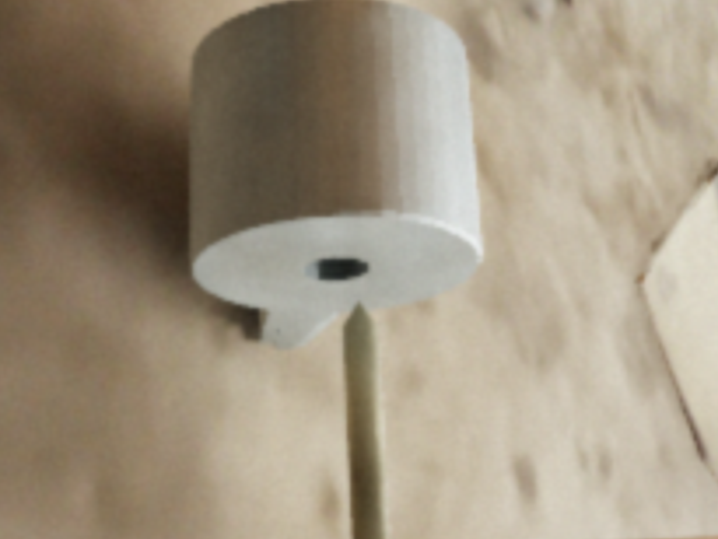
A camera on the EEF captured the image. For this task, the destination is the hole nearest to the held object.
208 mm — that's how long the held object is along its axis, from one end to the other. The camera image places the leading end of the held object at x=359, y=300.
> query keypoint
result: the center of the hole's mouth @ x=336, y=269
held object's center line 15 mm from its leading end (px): x=365, y=437
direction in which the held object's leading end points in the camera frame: [-0.05, -0.96, 0.29]
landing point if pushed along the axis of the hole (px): x=357, y=269

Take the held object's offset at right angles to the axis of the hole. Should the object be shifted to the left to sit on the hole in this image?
Yes

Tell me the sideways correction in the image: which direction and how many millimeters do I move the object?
Left, 2.3 mm

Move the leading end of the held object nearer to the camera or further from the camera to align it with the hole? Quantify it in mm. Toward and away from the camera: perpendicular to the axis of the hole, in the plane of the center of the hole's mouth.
nearer, 0.2 mm
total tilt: 1°
